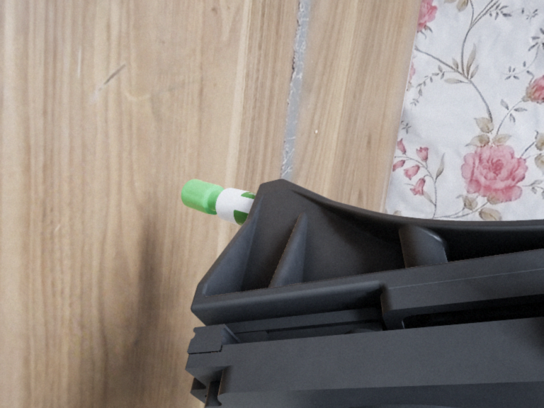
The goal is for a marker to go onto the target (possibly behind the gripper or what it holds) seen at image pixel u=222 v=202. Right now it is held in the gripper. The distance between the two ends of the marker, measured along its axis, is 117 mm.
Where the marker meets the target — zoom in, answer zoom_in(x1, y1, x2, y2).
zoom_in(190, 150, 290, 250)
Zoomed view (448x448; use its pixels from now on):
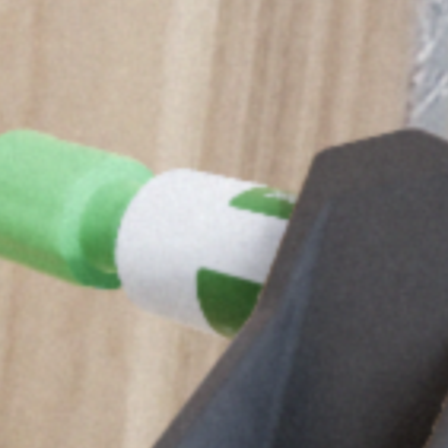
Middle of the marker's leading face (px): x=172, y=242
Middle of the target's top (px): x=148, y=235
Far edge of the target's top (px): x=180, y=245
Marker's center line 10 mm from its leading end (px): x=231, y=258
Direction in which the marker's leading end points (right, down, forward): [-0.73, -0.17, 0.66]
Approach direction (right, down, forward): [-0.72, -0.20, 0.67]
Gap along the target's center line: 8 mm
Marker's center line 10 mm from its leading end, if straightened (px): x=230, y=260
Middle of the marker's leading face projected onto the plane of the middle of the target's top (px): x=128, y=229
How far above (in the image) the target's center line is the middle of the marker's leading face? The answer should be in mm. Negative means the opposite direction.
0
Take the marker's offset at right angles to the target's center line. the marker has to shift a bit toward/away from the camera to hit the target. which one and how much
away, 3 mm
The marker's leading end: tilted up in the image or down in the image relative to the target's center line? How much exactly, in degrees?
1° down
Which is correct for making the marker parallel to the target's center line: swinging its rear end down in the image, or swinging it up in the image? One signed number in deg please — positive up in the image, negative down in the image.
-1
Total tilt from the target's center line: 1°
